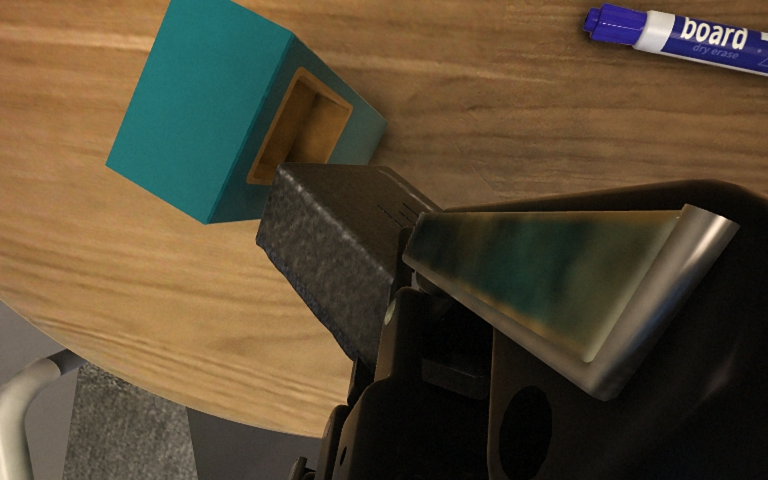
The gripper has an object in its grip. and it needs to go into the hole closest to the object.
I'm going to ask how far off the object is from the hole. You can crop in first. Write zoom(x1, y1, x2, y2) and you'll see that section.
zoom(130, 0, 470, 340)
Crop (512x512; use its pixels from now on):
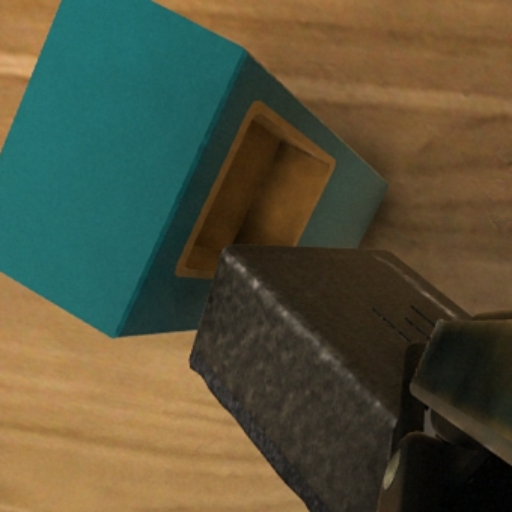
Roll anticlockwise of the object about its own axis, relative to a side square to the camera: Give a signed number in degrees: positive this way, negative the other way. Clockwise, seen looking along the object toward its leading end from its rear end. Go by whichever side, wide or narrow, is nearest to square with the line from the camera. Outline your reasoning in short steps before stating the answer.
Across its leading end, its midline runs from [272, 350] to [312, 243]
Square to the camera, that would run from [248, 344] to [335, 254]
So it's rolled about 34° anticlockwise
=> 34
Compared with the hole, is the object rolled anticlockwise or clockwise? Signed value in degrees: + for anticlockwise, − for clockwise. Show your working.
Across its leading end, its midline runs from [272, 350] to [312, 243]
Matched to the hole, that would run from [258, 349] to [326, 247]
So it's rolled about 18° anticlockwise
=> 18
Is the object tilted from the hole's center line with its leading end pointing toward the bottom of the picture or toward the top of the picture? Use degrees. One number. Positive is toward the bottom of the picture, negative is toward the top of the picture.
-10
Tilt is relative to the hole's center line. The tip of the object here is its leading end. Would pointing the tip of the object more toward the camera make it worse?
No
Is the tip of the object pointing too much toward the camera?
No
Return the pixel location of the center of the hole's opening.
[268, 210]
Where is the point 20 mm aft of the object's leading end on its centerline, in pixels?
[342, 348]
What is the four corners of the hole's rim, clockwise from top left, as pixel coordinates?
[256, 109], [331, 165], [276, 278], [181, 269]
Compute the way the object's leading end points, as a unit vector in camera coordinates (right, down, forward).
[-0.63, -0.59, 0.51]
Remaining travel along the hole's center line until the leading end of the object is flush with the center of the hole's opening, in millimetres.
16.3 mm
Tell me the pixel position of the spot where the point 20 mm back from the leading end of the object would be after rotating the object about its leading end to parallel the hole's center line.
[365, 340]
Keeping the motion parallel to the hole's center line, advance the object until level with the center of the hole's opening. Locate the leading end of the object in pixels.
[234, 266]
